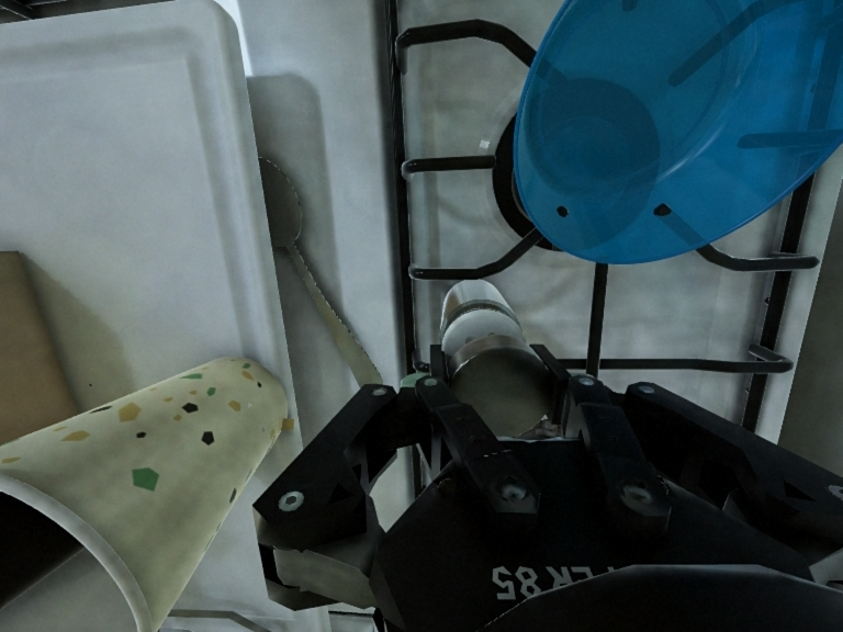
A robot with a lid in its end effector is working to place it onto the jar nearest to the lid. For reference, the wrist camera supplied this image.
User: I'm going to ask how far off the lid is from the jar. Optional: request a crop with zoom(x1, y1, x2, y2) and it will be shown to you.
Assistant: zoom(390, 230, 620, 460)
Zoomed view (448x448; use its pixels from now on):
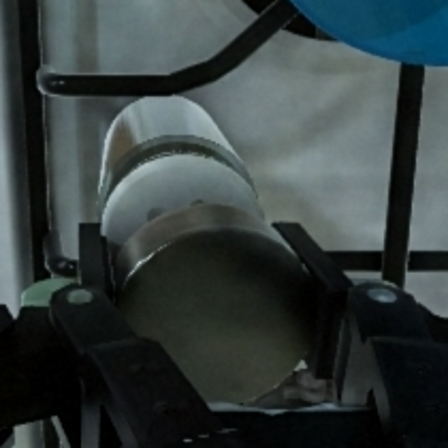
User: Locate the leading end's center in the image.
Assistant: [201, 291]
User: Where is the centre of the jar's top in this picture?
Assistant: [183, 240]
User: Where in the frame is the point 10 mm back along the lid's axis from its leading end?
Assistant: [211, 314]
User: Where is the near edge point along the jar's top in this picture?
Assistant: [164, 162]
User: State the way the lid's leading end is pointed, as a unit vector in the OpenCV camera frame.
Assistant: [-0.01, -0.32, 0.95]
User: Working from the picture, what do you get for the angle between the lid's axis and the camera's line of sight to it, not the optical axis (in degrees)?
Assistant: 32
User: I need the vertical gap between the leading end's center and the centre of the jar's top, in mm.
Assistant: 6.5
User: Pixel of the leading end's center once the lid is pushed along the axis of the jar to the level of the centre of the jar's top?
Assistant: [198, 279]
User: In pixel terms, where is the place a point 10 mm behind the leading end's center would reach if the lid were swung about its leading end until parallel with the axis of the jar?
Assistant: [206, 311]
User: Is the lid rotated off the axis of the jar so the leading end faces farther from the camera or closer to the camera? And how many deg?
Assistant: 5 degrees closer
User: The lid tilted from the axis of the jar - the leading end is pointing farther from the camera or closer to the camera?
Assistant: Closer
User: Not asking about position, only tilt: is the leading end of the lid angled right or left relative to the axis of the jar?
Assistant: Left
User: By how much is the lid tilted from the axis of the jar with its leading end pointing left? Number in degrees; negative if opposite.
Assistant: 5
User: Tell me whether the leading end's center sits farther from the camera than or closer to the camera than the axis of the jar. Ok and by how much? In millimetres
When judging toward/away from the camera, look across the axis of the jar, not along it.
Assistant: 10.3 mm farther
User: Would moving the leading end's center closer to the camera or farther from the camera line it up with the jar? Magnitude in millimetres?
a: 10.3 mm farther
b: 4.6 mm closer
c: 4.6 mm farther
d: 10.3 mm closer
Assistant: d
